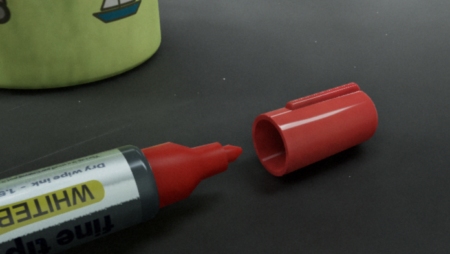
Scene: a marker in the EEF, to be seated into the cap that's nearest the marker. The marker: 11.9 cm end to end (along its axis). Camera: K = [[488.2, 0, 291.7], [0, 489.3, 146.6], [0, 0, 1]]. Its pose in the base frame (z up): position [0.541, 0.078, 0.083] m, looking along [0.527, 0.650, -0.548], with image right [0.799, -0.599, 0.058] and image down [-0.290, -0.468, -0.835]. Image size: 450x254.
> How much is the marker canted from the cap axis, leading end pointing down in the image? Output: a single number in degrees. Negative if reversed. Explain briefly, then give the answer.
Leading end at [241, 149]
50 mm back along its center line: [34, 215]
If it were straight, that would be at [35, 220]
The difference has a component of 5.9 px up in the image
At about 4.84 px/mm, that's 5.9 / 4.84 = 1.2 mm
Its tail end leans asin(1.2 / 50) = 1° that way, so its leading end points down in the image
So: 1
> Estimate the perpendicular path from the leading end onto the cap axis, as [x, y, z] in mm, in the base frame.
[0.0, 1.3, -2.8]
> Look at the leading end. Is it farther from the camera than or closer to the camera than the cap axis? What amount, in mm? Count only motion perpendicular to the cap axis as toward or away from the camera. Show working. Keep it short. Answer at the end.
Leading end at [241, 149], cap at [269, 145]
Gap along the axis ≈ 9.7 mm
Pushed straight in, it lands at [272, 139]
Its miss has a component of 4.9 px closer to the camera
Scale that way ≈ 1.8 px/mm
Offset = 4.9 / 1.8 = 2.7 mm
So: closer, 2.7 mm
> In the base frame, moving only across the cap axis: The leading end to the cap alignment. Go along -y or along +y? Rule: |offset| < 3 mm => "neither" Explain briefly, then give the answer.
Move down in the image ≈ 1.4 mm, along [0.00, -0.62, -0.78]
Move farther from the camera ≈ 2.7 mm, along [0.00, 0.78, -0.62]
y: 1.4 × -0.62 + 2.7 × 0.78 = 1.2 mm
So: neither
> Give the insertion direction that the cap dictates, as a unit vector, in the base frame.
[1.00, 0.00, 0.00]
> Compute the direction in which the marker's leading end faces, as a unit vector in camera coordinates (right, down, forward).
[0.80, -0.27, 0.53]
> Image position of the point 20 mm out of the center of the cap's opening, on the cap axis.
[204, 168]
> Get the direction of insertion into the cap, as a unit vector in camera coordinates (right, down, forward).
[0.80, -0.29, 0.53]
